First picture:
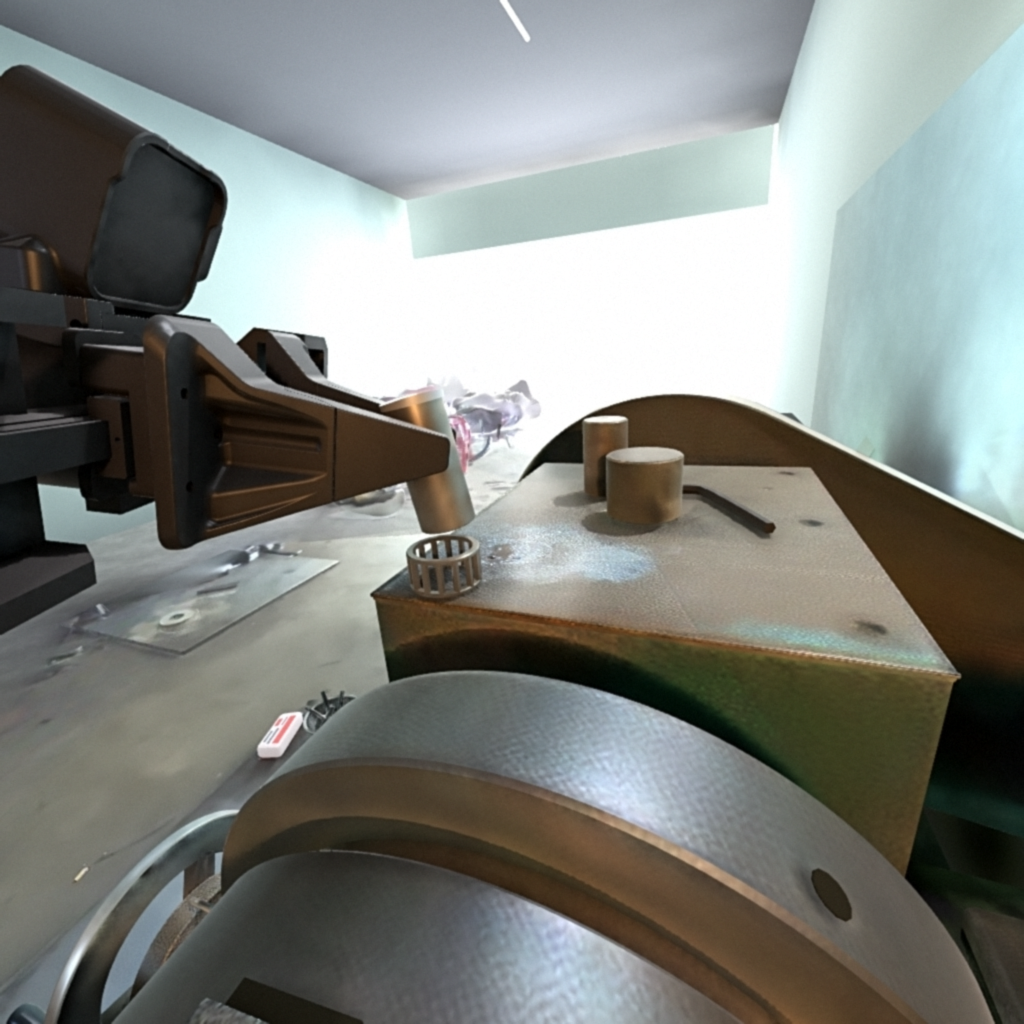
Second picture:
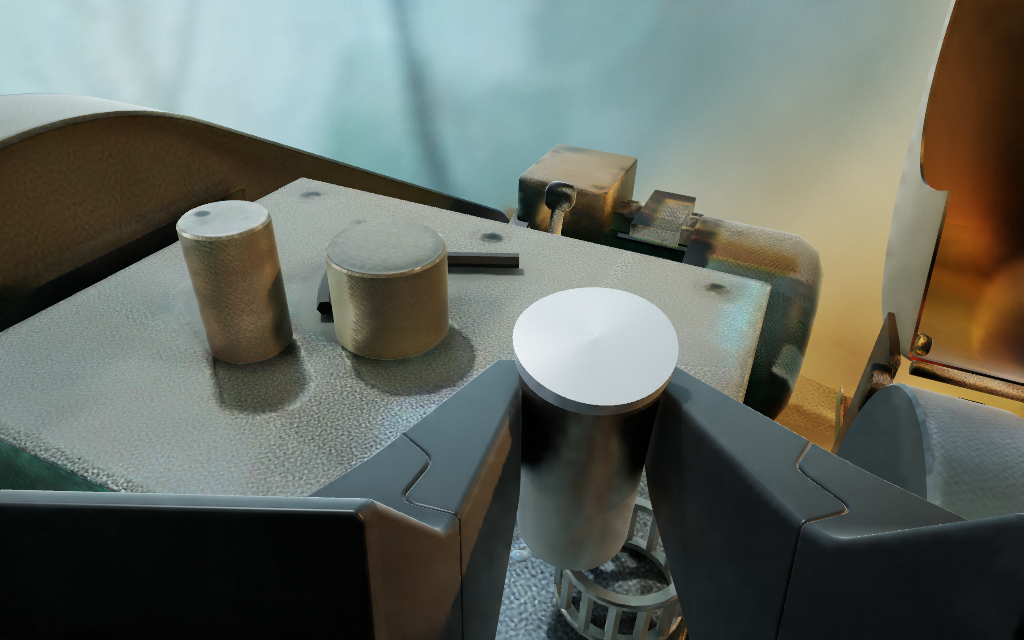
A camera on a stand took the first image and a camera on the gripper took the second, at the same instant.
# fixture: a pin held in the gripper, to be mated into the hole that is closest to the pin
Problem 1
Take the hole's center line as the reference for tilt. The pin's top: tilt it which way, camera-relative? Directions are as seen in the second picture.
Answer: Away from the camera.
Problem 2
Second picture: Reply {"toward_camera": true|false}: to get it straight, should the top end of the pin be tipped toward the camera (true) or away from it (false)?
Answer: {"toward_camera": false}
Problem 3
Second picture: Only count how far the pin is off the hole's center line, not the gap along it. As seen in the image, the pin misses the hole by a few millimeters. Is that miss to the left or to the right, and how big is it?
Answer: To the left, 10 mm
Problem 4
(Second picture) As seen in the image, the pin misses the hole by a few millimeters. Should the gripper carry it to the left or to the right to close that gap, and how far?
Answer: To the right, 10 mm
